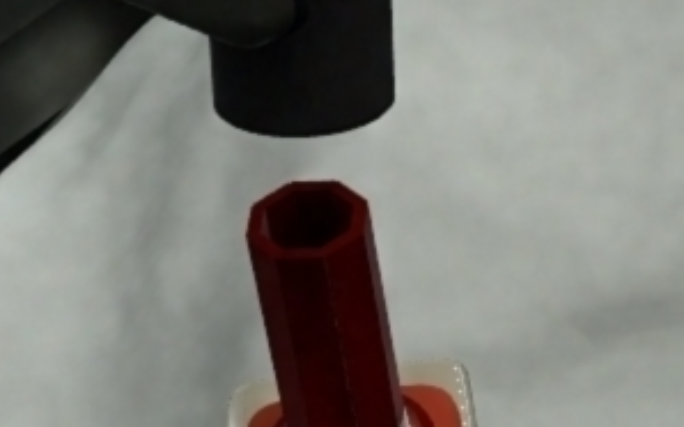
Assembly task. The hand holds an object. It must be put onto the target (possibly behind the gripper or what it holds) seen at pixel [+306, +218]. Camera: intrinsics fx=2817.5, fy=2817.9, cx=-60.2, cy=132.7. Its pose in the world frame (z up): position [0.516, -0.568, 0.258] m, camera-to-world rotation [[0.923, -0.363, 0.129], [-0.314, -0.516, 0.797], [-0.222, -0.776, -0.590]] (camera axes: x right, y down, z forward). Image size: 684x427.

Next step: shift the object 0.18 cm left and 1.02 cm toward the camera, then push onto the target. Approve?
No. That move goes the wrong way. Tilt the object's back end 7.1° left and 13.6° toward the camera, pivoting on its leading end. Move the object 0.18 cm left and 1.02 cm away from the camera. Then slide it straight on.
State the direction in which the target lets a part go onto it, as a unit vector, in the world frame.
[0.00, 0.00, -1.00]
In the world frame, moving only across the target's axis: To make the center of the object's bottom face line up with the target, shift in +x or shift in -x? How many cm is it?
+x, 0.14 cm
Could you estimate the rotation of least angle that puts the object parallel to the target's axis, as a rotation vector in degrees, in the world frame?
[11, -11, 0]
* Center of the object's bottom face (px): (303, 102)
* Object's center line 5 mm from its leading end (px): (301, 52)
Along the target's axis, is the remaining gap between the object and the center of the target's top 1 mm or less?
No
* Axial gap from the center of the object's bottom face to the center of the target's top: 2.23 cm
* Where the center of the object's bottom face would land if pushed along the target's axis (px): (337, 280)
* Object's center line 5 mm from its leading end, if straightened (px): (295, 59)
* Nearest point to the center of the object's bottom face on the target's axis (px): (273, 42)
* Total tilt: 15.4°
